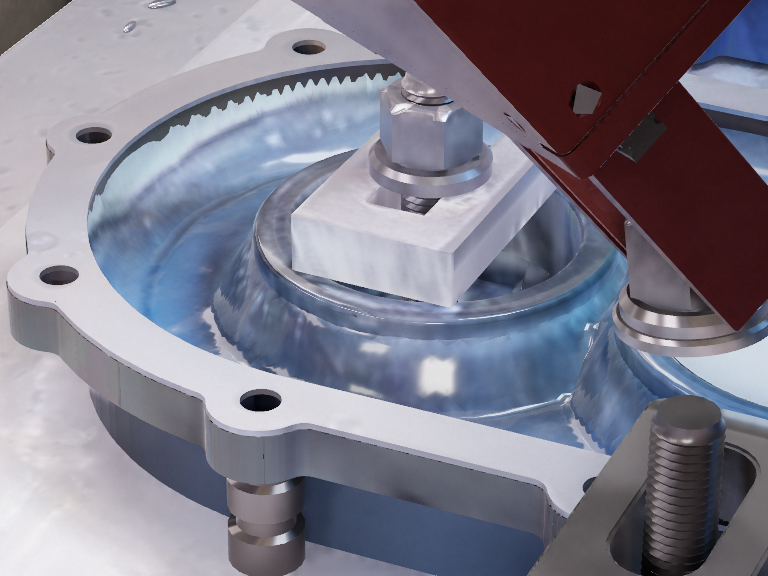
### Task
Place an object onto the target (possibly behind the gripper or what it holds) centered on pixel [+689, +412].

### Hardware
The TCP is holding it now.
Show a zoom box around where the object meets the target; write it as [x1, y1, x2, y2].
[518, 270, 768, 520]
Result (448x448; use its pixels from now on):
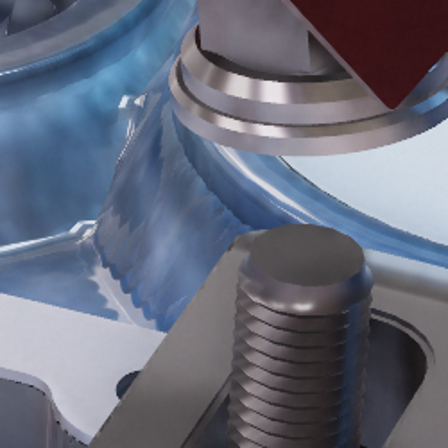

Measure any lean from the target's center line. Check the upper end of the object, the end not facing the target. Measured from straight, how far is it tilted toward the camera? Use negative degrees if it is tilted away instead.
-4°

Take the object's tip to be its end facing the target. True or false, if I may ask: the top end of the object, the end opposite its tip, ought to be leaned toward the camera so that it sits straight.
True

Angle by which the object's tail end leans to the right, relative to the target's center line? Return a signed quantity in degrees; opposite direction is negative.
-7

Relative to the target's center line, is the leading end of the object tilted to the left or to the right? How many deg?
right, 7°
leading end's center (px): (320, 88)
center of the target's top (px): (306, 254)
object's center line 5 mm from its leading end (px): (317, 45)
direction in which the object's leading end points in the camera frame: [0.11, 0.90, 0.42]

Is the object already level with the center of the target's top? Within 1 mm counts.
no
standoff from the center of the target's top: 21.2 mm
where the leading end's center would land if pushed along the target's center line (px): (308, 254)
